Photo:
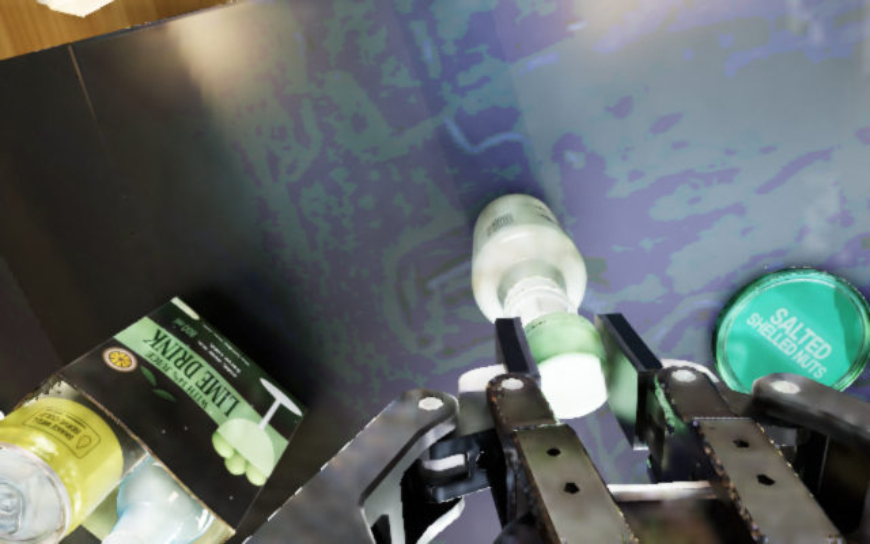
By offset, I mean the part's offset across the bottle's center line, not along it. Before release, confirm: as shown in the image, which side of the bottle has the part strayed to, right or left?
Right

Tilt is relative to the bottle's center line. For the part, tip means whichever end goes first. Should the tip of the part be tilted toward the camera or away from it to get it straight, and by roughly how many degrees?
Away from the camera, 15°

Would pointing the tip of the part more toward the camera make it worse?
Yes
